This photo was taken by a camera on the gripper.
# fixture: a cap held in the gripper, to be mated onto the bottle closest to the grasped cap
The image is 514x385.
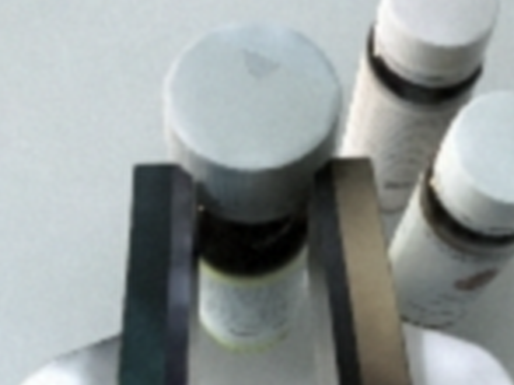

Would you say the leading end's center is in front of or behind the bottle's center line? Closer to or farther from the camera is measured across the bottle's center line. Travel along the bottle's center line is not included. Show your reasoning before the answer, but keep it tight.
Leading end at [251, 147], bottle at [248, 191]
Gap along the axis ≈ 31.5 mm
Pushed straight on, it lands at [250, 232]
Its miss has a component of 40.3 px toward the viewer
Scale that way ≈ 5.69 px/mm
Offset = 40.3 / 5.69 = 7.1 mm
Final answer: In front
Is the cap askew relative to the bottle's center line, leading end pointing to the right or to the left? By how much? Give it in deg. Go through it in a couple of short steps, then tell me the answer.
Leading end at [251, 147]
10 mm back along its center line: [252, 107]
If it were straight, that would be at [251, 111]
The difference has a component of 0.4 px to the right
At about 8.36 px/mm, that's 0.4 / 8.36 = 0.0 mm
Its rear end leans asin(0.0 / 10) = 0° that way
Final answer: 0°
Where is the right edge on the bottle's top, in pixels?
[297, 192]
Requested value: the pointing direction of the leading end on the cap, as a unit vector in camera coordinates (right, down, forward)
[-0.03, 0.44, 0.90]
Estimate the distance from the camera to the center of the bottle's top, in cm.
14.7 cm
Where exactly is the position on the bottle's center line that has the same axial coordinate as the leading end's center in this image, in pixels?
[248, 99]
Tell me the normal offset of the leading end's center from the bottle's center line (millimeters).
7.1
